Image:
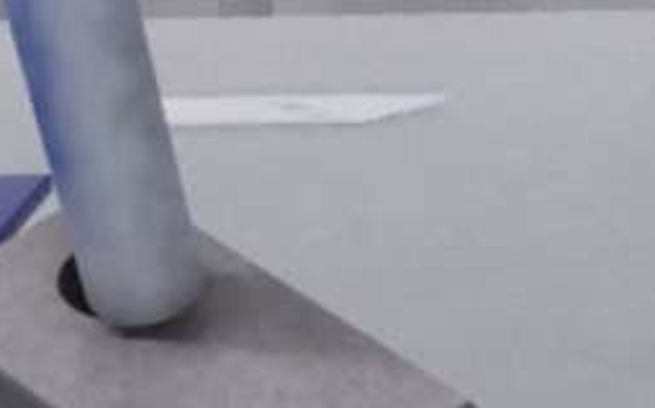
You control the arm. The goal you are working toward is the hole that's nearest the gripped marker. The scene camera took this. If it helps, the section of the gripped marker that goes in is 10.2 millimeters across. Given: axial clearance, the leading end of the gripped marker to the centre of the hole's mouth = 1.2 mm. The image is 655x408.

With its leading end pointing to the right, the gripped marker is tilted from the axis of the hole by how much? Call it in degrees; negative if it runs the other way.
+8

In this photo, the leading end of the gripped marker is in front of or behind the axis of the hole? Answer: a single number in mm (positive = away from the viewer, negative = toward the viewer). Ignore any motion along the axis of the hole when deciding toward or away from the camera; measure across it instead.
-3.2

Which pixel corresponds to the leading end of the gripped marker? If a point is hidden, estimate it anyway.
(146, 290)

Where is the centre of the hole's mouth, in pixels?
(121, 278)

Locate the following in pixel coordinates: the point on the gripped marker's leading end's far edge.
(143, 252)

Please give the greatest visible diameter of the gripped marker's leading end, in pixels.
119

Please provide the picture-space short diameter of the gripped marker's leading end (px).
76

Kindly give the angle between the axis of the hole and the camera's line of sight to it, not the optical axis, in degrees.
50

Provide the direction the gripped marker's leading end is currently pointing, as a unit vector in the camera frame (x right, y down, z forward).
[0.11, 0.74, 0.66]

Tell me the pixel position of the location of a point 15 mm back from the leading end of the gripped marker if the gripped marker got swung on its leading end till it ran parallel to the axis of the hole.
(137, 153)

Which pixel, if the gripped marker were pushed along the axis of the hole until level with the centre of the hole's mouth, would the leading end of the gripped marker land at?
(147, 301)

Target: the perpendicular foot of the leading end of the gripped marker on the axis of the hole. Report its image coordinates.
(121, 268)
